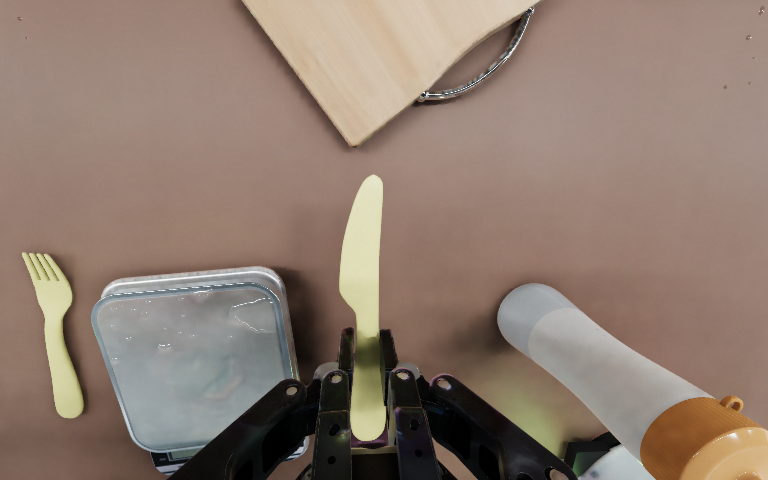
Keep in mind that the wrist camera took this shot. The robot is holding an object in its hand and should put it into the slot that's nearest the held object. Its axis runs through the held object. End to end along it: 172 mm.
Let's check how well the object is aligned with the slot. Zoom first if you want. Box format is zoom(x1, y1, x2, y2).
zoom(300, 330, 440, 470)
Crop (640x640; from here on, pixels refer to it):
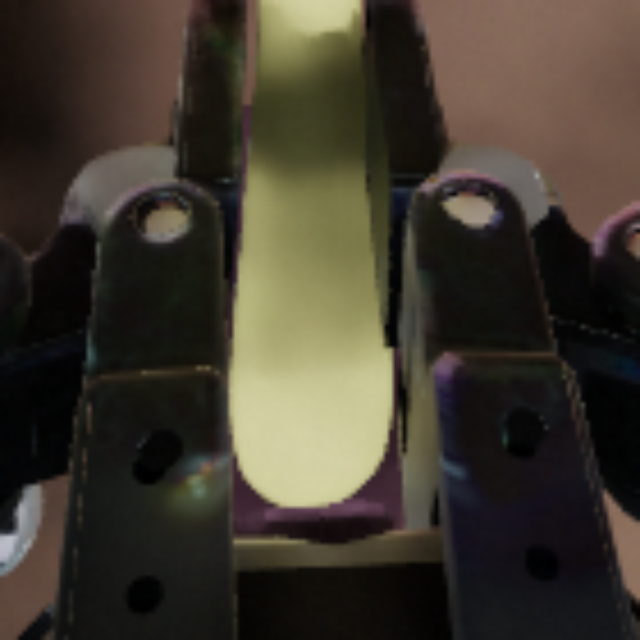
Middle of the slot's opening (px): [311, 526]
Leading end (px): [311, 501]
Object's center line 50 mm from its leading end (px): [313, 203]
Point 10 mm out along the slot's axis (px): [311, 469]
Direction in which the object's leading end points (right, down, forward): [-0.02, 0.98, 0.21]
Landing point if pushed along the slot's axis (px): [311, 502]
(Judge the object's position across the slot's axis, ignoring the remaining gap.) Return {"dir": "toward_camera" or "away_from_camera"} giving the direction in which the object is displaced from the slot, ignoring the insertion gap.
{"dir": "away_from_camera"}
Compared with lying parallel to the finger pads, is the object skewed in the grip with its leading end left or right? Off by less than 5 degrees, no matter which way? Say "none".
none
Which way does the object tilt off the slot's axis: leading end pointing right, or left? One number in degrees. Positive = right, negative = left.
-0.1
